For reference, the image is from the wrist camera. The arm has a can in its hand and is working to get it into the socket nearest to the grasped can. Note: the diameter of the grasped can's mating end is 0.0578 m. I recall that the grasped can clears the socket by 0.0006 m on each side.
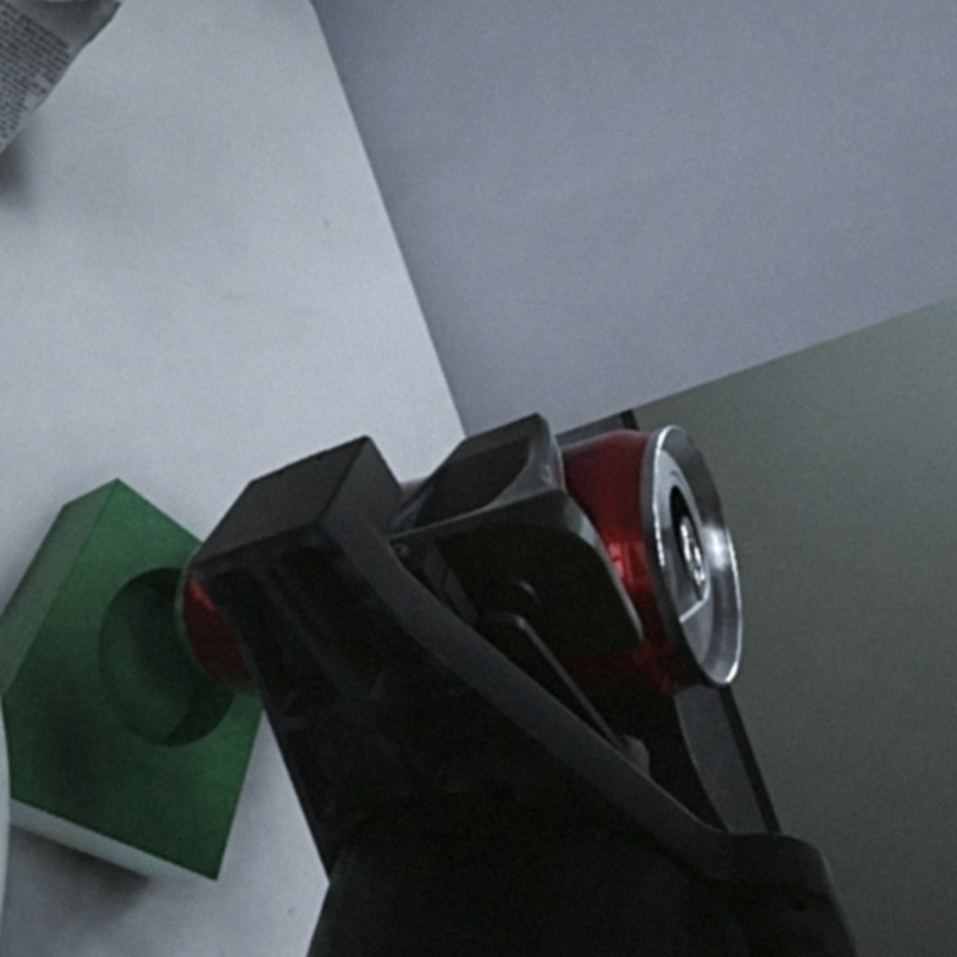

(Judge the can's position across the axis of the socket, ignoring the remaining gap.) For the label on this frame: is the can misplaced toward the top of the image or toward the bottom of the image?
Top
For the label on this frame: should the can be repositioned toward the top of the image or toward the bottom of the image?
Bottom
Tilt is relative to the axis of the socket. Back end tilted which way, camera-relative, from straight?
Toward the camera.
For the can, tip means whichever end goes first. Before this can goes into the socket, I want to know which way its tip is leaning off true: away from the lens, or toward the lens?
Away from the lens
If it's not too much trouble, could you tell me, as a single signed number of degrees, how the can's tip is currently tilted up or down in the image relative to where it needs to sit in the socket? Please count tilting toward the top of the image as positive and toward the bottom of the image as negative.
+6°
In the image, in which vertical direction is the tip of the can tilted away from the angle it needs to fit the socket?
Up
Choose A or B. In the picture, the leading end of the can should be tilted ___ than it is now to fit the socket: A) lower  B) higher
A
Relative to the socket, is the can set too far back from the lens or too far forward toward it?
Too far back from the lens, 15 mm.
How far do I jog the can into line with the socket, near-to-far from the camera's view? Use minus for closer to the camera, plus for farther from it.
-15 mm
